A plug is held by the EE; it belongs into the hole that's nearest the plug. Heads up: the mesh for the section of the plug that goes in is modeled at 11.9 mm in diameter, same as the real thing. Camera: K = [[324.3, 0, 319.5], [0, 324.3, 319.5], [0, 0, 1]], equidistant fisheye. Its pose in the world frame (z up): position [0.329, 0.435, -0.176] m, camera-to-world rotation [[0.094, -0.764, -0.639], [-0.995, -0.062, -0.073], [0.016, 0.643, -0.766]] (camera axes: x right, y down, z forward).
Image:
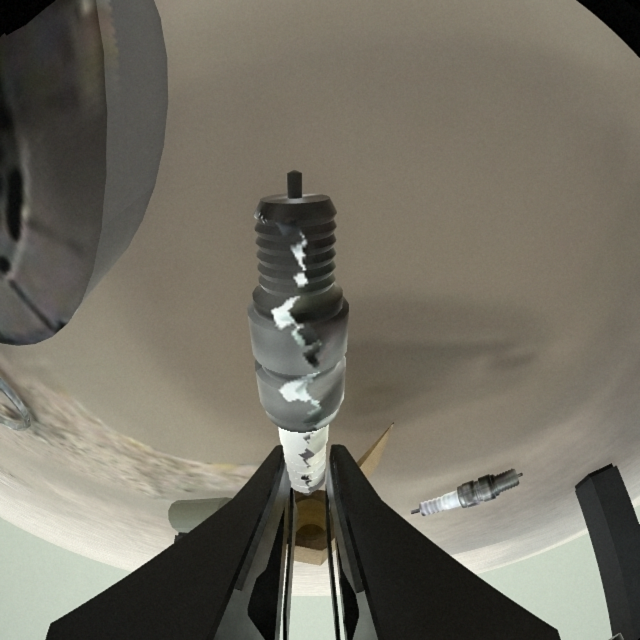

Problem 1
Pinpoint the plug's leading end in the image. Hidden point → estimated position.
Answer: (307, 491)
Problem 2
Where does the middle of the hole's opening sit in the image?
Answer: (309, 517)
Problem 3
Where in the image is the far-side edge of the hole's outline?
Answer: (308, 499)
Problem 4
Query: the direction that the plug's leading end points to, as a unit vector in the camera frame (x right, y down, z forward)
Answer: [0.00, 0.86, 0.51]
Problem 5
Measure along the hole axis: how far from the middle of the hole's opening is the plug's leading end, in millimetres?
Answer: 14.9 mm
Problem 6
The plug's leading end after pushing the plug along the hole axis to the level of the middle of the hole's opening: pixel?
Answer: (308, 505)
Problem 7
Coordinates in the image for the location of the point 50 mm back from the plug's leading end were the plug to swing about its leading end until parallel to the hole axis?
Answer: (302, 399)
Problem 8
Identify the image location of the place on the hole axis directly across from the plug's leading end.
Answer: (309, 505)
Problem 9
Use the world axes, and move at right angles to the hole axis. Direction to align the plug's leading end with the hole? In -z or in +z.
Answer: +z
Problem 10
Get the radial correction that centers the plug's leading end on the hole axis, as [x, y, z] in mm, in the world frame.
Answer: [0.1, -0.6, 4.7]
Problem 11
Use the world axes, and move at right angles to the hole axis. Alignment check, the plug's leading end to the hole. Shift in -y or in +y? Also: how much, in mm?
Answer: -y, 0.6 mm
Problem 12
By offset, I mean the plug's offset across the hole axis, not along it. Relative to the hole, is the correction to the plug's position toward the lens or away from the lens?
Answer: Toward the lens
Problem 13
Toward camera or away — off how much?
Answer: 4.7 mm away from the camera.
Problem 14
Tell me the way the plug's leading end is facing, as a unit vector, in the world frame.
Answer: [-0.98, -0.09, 0.16]
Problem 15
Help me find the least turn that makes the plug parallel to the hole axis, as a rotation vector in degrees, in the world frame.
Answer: [1, -9, -1]
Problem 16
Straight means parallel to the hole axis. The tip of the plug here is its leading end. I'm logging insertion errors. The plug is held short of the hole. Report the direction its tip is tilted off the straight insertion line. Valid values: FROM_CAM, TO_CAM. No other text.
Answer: TO_CAM
